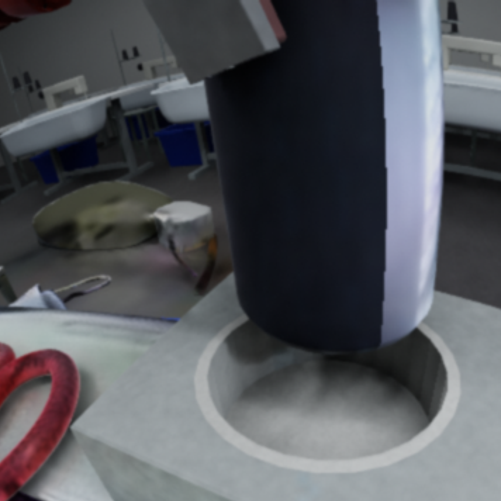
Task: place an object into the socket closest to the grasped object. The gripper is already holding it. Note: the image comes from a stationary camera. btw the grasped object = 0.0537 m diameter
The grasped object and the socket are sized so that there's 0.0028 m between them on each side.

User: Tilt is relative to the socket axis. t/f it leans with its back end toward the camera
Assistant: true
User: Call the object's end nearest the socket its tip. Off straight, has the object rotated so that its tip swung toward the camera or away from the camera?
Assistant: Away from the camera
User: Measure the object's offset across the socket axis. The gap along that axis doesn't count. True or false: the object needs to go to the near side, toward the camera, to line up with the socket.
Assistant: True
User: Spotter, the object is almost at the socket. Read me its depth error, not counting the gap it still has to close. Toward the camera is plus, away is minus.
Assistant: -25 mm
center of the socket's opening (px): (327, 364)
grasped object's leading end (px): (334, 293)
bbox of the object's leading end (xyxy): [243, 248, 426, 356]
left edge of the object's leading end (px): (243, 295)
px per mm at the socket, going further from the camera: 2.6
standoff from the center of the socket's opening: 5 mm
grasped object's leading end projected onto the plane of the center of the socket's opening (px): (335, 309)
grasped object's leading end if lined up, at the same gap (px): (327, 346)
